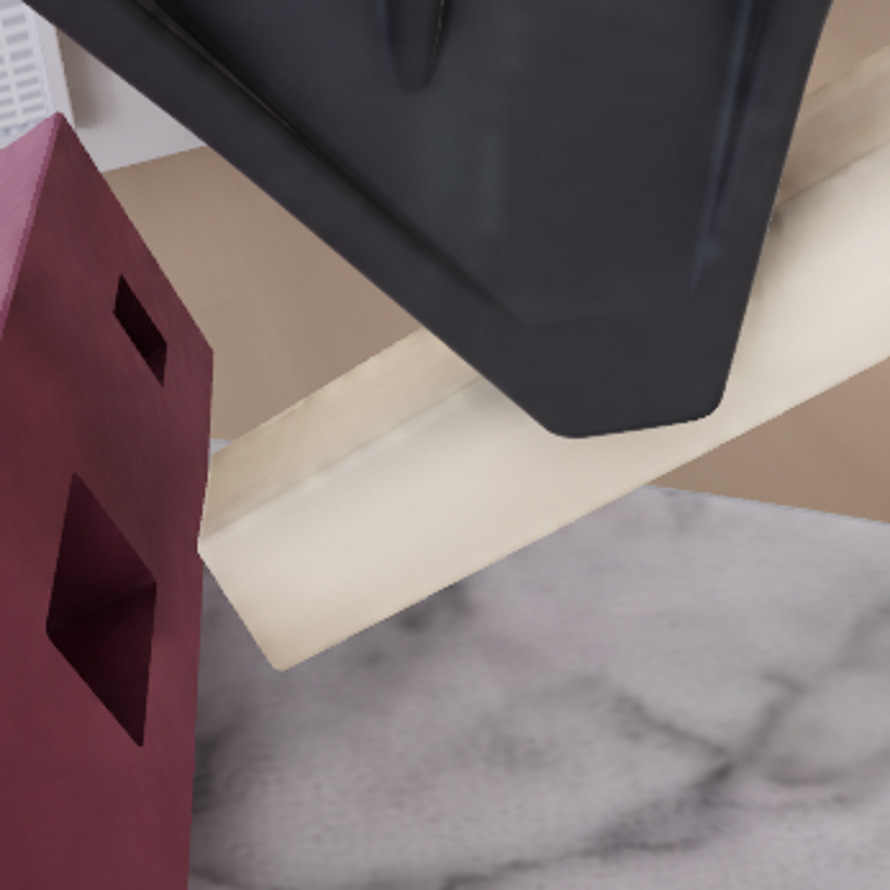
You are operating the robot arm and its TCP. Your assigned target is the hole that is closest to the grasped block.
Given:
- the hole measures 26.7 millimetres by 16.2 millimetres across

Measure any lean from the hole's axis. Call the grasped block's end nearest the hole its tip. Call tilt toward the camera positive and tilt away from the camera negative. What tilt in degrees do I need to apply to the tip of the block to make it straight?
-4°

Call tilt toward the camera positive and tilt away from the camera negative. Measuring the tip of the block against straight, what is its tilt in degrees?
+4°

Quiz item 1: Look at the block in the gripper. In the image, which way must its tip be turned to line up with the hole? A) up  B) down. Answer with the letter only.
A

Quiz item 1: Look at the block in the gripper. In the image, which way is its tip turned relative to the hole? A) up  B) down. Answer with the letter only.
B

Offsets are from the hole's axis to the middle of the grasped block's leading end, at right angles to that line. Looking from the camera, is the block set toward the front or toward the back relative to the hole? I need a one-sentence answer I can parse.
It is set toward the back.

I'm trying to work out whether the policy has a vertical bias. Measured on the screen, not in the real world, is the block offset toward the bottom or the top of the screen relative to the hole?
Bottom

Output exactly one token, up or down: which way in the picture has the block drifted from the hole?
down
